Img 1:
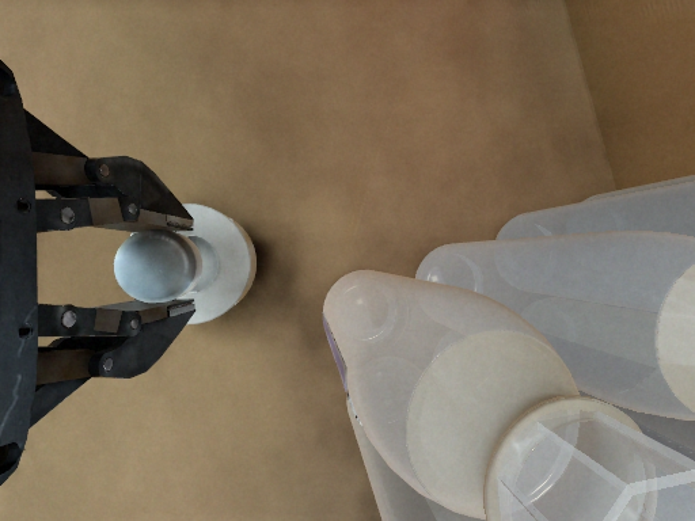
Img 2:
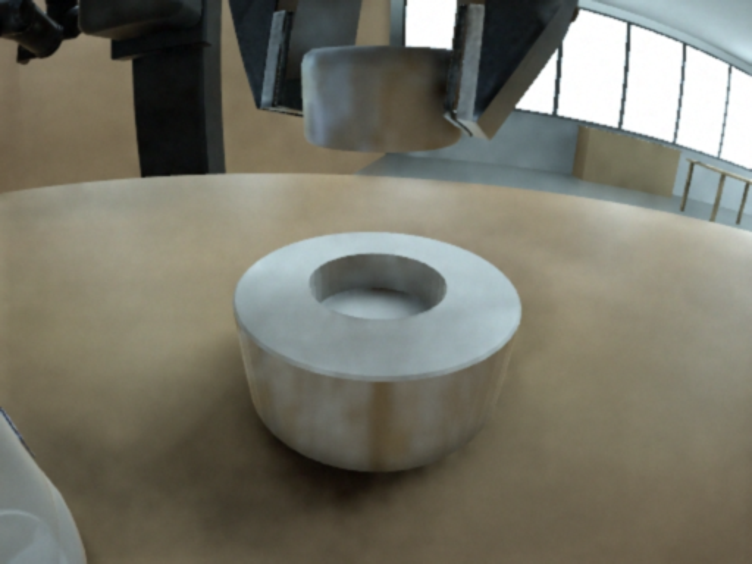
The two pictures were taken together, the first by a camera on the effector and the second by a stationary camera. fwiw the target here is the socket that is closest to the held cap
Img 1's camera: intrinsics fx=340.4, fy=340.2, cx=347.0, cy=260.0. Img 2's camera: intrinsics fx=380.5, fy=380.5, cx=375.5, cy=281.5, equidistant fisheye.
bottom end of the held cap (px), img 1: (166, 265)
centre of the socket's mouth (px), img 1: (188, 264)
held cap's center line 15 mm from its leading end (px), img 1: (156, 265)
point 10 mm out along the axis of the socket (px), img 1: (182, 264)
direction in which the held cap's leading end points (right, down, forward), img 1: [-0.25, 0.00, 0.97]
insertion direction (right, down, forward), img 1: [-0.14, -0.01, 0.99]
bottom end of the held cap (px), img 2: (382, 134)
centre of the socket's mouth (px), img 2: (377, 281)
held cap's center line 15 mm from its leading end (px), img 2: (382, 63)
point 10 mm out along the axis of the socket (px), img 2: (379, 242)
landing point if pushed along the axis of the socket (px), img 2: (377, 282)
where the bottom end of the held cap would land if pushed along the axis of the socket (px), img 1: (189, 263)

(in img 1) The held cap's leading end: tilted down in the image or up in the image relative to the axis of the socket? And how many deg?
down, 0.2 degrees

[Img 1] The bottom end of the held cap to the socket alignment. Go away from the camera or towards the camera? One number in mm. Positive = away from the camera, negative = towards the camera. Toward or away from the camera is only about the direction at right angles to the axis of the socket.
0.8

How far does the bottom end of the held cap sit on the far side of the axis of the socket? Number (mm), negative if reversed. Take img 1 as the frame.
-0.8

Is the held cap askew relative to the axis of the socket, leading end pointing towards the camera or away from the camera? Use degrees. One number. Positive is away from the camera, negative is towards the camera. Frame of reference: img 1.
6.6

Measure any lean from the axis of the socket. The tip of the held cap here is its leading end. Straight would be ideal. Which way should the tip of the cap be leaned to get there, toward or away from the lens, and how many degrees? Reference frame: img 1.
Toward the lens, 6.6°
